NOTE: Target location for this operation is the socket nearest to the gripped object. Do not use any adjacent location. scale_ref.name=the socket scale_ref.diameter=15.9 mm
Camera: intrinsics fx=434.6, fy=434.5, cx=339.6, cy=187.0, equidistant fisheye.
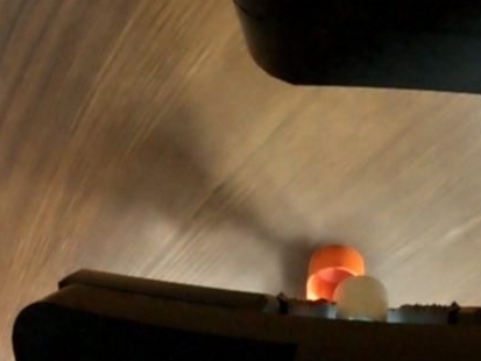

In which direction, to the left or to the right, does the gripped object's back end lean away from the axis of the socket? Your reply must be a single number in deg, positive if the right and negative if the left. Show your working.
Leading end at (360, 297)
10 mm back along its center line: (360, 317)
If it were straight, that would be at (361, 324)
The difference has a component of 1.1 px to the left
At about 3.72 px/mm, that's 1.1 / 3.72 = 0.3 mm
Its back end leans asin(0.3 / 10) = 2° that way, so its leading end points to the right
Answer: -2
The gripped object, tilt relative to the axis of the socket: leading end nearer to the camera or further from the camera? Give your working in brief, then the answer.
Leading end at (360, 297)
10 mm back along its center line: (360, 317)
If it were straight, that would be at (361, 324)
The difference has a component of 5.9 px nearer to the camera
At about 2.4 px/mm, that's 5.9 / 2.4 = 2.5 mm
Its back end leans asin(2.5 / 10) = 14° that way, so its leading end points further from the camera
Answer: further
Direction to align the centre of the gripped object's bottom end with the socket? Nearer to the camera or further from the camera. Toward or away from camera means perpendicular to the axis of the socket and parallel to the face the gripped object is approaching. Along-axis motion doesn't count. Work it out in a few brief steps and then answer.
Leading end at (360, 297), socket at (335, 286)
Gap along the axis ≈ 12.9 mm
Pushed straight in, it lands at (360, 268)
Its miss has a component of 19.1 px nearer to the camera
Scale that way ≈ 2.28 px/mm
Offset = 19.1 / 2.28 = 8.4 mm
Answer: further
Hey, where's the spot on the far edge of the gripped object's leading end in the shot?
(359, 320)
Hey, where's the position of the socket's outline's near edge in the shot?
(335, 268)
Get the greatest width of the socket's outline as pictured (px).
49
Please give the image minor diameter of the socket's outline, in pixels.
35
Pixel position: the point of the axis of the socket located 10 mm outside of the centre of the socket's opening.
(334, 309)
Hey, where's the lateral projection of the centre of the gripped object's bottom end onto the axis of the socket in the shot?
(334, 316)
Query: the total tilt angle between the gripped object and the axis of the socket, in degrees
14
